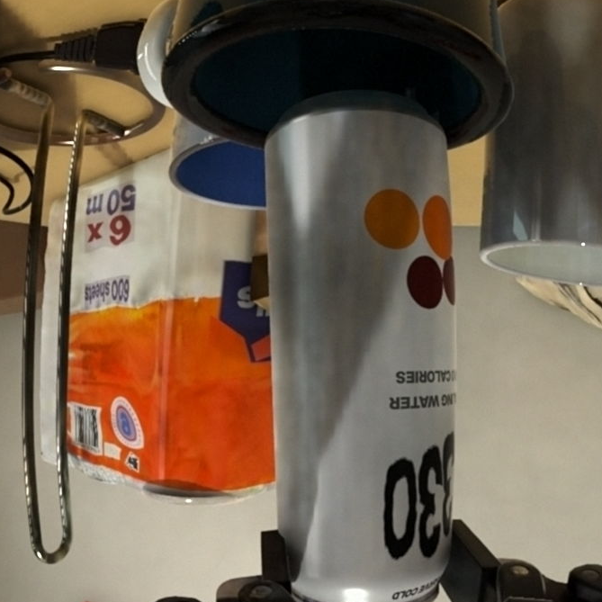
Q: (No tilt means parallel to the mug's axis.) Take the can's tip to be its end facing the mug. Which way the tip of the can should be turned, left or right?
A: It should be turned to the right.
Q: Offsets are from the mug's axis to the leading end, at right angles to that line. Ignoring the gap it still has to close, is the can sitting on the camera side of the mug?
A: No
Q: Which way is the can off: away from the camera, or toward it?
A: away
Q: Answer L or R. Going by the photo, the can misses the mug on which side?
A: R
